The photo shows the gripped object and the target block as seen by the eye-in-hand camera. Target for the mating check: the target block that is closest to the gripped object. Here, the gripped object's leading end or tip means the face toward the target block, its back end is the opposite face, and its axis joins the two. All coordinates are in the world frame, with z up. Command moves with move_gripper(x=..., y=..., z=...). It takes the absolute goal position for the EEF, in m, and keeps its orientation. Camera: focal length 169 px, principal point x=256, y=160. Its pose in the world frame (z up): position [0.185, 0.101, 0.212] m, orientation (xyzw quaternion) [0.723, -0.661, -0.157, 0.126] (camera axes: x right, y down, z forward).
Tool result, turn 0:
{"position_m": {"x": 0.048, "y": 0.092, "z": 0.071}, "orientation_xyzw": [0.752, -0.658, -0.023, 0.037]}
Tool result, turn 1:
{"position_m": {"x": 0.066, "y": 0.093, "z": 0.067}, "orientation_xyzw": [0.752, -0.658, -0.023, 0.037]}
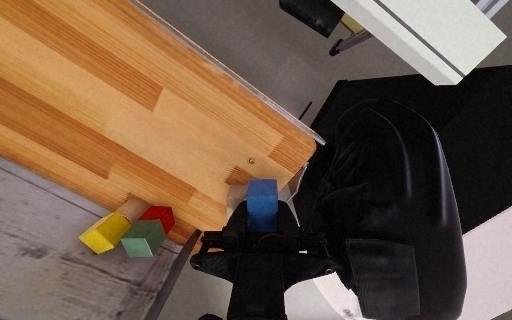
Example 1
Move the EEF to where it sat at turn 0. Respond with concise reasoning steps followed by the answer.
Now at {"x": 0.066, "y": 0.093, "z": 0.067}
Move by {"x": -0.018, "y": -0.001, "z": 0.004}
x: 0.066 - 0.018 = 0.048
y: 0.093 - 0.001 = 0.092
z: 0.067 + 0.004 = 0.071
So: move_gripper(x=0.048, y=0.092, z=0.071)

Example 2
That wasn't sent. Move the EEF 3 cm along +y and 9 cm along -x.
move_gripper(x=-0.024, y=0.123, z=0.067)
